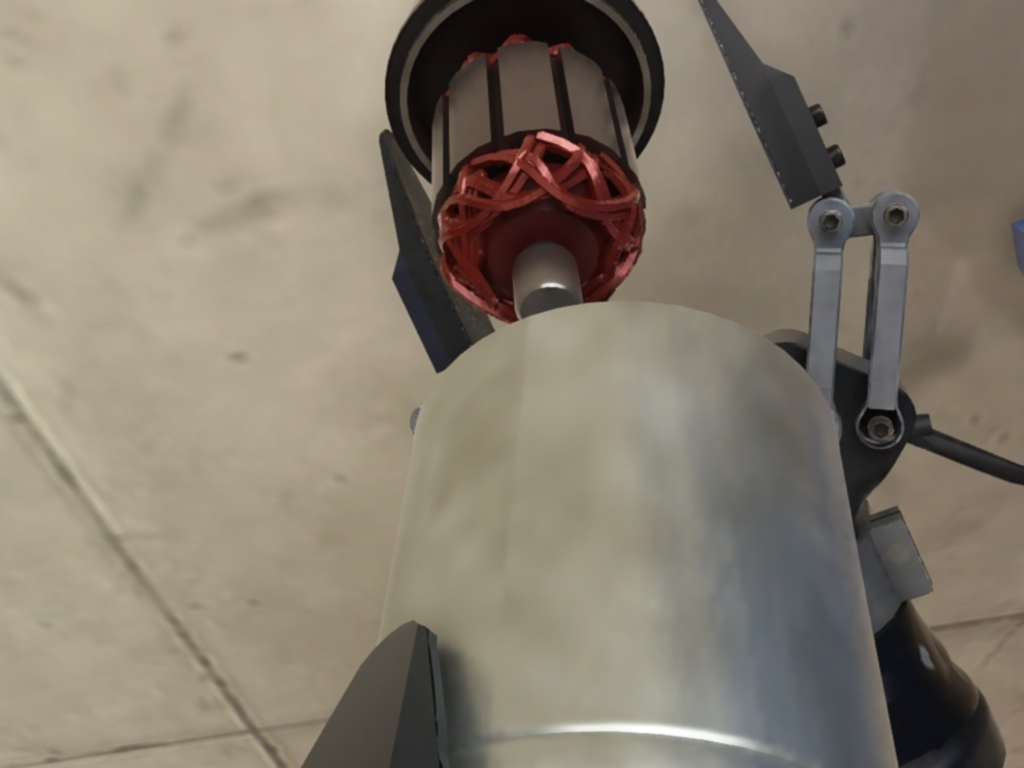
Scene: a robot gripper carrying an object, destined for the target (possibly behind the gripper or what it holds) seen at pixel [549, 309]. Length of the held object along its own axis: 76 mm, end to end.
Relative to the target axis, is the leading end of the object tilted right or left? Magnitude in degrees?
Right, 7 degrees
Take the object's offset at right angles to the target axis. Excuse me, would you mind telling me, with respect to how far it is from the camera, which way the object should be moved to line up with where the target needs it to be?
Farther from the camera
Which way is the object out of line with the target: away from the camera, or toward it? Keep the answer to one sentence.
It is out of line toward the camera.
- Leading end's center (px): (622, 462)
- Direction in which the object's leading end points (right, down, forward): [0.07, -0.69, 0.72]
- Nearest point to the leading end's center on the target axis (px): (569, 483)
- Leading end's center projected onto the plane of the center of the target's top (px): (594, 289)
